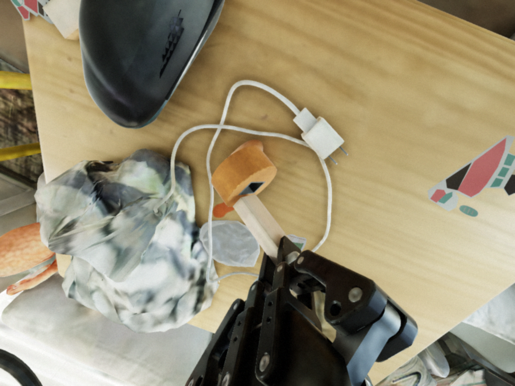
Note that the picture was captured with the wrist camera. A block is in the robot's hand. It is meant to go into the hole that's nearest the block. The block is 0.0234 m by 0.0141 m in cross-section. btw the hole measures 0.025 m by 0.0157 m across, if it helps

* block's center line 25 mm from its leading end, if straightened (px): (259, 220)
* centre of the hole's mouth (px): (252, 188)
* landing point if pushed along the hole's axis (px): (241, 196)
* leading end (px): (244, 199)
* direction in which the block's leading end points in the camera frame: [-0.59, -0.76, 0.27]

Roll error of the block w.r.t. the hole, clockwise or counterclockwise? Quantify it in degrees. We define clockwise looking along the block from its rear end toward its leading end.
6° counterclockwise
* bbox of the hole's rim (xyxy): [240, 182, 263, 194]
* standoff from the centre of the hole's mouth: 4.8 mm

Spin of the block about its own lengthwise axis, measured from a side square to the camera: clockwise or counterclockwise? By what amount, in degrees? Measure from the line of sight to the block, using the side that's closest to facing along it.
35° counterclockwise

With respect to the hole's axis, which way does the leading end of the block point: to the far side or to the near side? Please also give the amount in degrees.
0°
